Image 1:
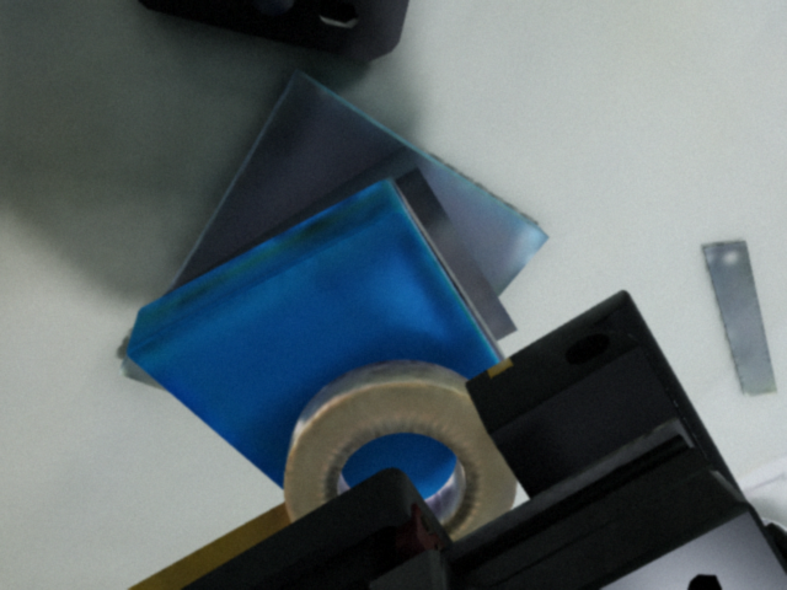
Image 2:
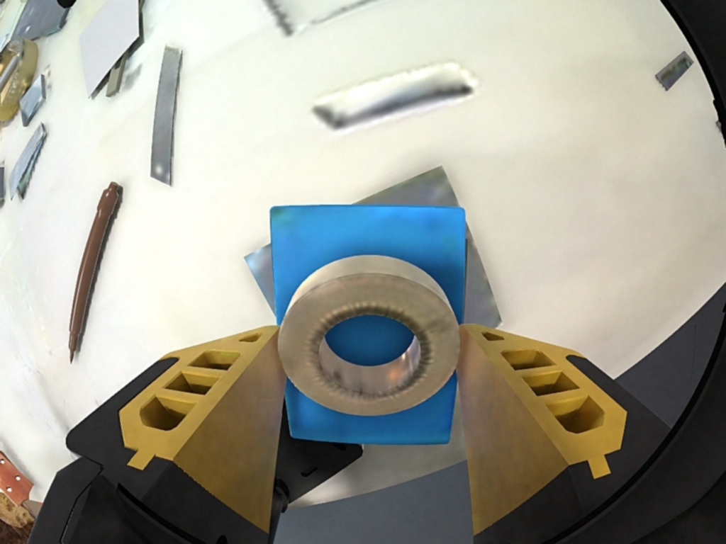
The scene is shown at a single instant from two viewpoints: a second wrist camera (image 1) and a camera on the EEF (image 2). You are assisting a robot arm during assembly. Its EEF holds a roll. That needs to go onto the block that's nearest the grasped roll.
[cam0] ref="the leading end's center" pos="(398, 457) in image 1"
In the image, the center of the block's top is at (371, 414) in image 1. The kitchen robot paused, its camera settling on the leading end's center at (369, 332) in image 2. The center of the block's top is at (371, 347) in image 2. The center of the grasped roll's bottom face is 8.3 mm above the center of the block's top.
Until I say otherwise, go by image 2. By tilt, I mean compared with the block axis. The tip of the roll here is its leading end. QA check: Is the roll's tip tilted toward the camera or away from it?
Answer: The tip is tilted 14° toward the camera.

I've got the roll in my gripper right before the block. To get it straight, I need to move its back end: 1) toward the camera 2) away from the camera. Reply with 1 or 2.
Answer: 1

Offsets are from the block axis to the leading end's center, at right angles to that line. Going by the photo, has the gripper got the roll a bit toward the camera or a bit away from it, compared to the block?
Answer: A bit toward the camera, 9.1 mm.

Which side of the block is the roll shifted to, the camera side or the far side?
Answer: The camera side, 9.1 mm.

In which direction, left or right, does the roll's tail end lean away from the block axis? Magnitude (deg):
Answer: Left, 1°
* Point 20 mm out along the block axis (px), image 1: (384, 474)
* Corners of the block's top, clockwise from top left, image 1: (124, 357), (391, 192), (559, 459), (359, 565)
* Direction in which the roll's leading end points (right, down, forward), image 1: [-0.07, -0.33, 0.94]
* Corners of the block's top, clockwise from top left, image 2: (268, 206), (471, 205), (449, 444), (291, 446)
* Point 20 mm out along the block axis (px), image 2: (373, 374)
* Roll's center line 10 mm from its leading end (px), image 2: (369, 351)
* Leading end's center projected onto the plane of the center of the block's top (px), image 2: (369, 323)
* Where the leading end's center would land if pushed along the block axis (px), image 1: (392, 433)

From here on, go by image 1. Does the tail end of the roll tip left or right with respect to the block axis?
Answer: Left

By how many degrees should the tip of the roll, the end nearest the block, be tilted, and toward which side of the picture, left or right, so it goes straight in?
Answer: 4° to the left
